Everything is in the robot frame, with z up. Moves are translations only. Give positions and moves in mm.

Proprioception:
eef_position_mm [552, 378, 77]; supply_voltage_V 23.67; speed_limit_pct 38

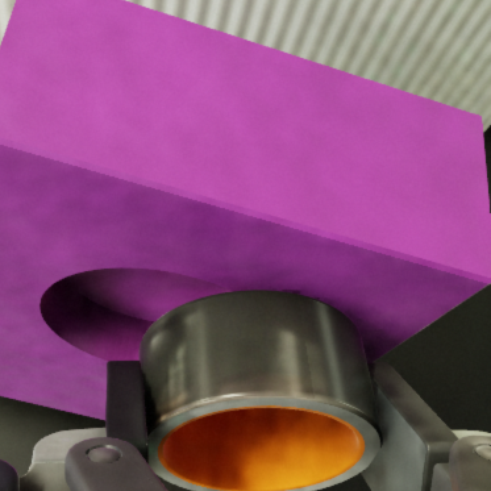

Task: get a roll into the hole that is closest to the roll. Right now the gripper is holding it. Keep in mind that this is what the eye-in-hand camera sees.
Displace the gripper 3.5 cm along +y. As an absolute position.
[552, 413, 77]
